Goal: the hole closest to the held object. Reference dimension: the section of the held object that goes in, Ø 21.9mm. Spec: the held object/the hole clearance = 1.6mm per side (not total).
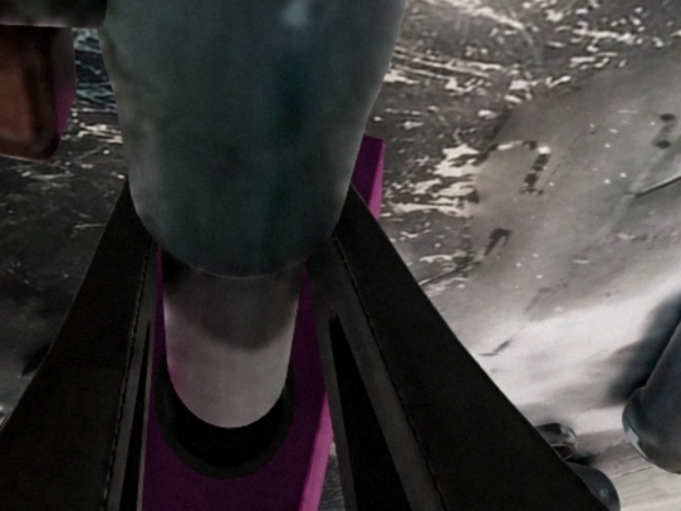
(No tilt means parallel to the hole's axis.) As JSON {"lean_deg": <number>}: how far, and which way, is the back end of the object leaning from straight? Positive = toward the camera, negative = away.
{"lean_deg": 3}

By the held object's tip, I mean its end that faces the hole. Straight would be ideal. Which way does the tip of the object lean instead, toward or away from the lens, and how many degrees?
Away from the lens, 3°

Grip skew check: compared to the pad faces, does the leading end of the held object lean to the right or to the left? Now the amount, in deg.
0°

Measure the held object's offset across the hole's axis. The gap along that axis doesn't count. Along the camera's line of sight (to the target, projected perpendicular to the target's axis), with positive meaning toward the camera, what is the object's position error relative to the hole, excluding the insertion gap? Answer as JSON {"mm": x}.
{"mm": 4.2}

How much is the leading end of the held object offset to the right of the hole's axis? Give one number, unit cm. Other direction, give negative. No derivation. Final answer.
0.16

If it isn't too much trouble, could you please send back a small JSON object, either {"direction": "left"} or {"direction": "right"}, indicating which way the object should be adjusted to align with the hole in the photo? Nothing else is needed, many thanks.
{"direction": "left"}

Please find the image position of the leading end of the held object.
[227, 351]

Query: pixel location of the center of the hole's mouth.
[224, 385]

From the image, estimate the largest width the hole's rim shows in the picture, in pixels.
147 px

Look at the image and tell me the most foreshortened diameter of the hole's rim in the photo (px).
121 px

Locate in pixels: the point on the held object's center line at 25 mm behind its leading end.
[230, 276]

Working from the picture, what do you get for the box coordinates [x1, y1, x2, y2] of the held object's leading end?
[167, 288, 287, 428]

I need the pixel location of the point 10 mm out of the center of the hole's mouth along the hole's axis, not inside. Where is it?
[219, 360]

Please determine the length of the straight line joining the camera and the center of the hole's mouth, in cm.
15.4 cm

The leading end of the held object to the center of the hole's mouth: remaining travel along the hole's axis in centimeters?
2.15 cm

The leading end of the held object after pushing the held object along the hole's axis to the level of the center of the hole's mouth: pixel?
[236, 408]
